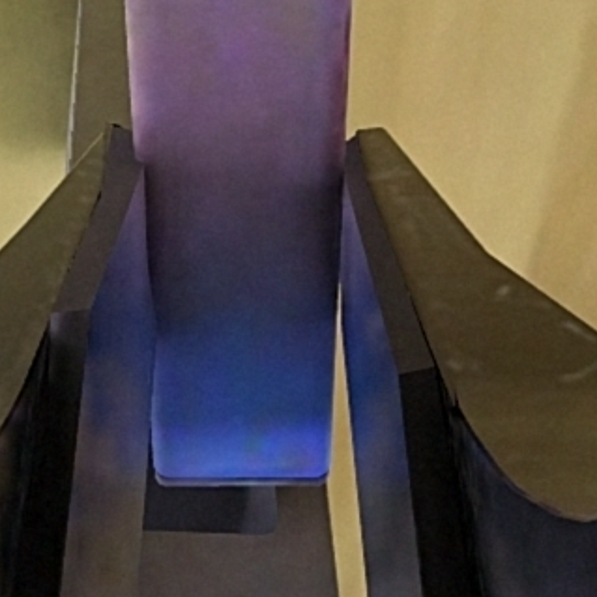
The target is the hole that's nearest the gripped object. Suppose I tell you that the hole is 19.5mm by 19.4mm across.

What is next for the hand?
Tilt the gripped object's tail end 7.5 degrees right, pivoting on its leading end. Twist it 2.4 degrees counterclockwise, as seen from its tail end. Shift the gripped object 5.0 mm left. Then guide it straight in.
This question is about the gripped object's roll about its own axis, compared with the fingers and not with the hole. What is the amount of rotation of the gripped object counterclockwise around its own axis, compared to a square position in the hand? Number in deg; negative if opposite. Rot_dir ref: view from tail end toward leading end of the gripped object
0.1
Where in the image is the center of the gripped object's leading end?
(241, 414)
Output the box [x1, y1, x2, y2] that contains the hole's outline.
[102, 384, 278, 535]
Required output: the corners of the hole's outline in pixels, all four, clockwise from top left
(106, 384), (267, 392), (278, 535), (102, 528)
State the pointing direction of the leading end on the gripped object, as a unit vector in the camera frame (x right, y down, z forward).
[0.01, 0.82, 0.58]
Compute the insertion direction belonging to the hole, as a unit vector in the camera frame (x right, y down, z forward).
[-0.12, 0.82, 0.56]
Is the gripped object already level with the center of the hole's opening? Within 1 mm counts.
no
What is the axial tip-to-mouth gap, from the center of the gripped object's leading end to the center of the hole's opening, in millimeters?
9.5 mm
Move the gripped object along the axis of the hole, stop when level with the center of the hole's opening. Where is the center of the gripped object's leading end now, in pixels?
(231, 467)
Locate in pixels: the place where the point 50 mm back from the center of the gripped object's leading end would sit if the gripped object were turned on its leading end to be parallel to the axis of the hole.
(311, 67)
